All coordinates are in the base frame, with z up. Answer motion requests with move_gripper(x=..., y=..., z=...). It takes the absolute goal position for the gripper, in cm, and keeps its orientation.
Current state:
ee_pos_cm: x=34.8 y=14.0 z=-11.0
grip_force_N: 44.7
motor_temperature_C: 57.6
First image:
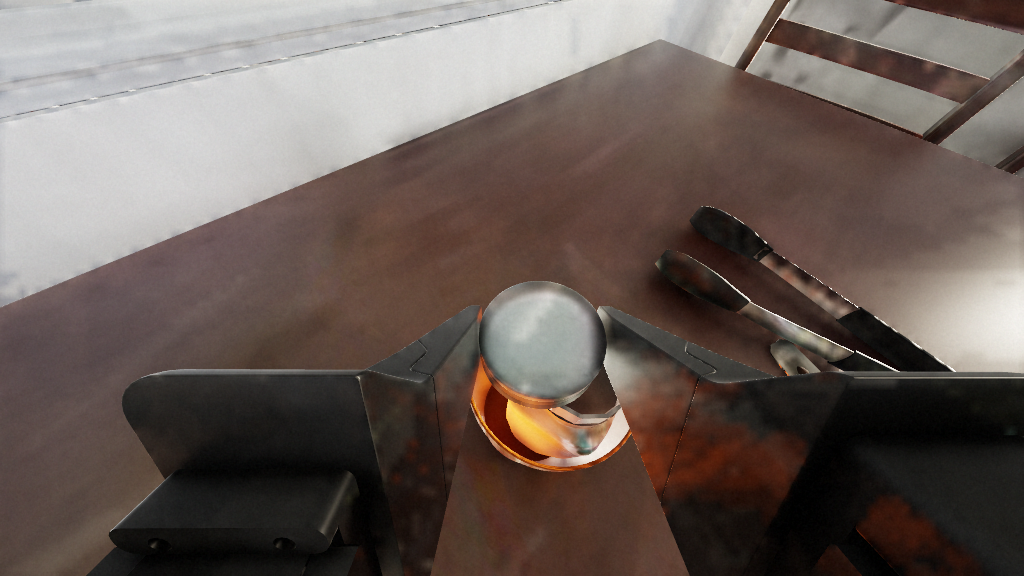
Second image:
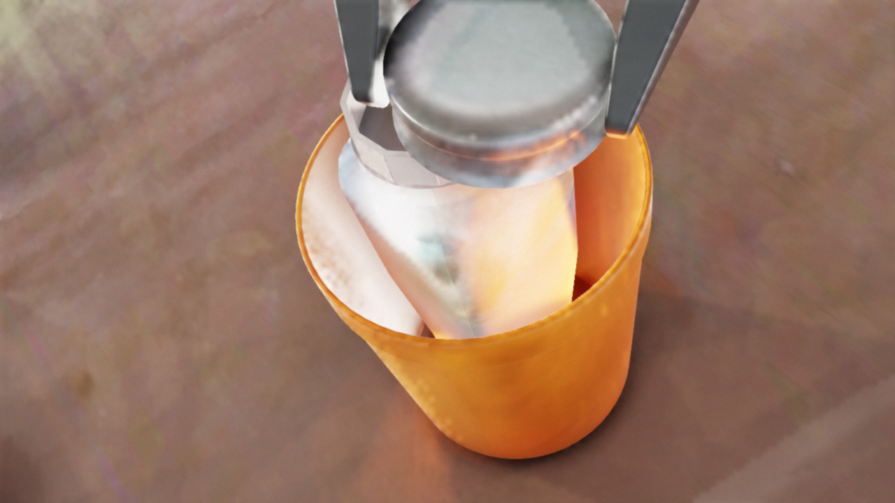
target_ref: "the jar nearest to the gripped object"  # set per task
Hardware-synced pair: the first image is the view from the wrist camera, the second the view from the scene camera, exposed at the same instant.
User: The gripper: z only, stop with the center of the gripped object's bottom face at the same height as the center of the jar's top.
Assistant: move_gripper(x=34.8, y=14.0, z=-11.4)
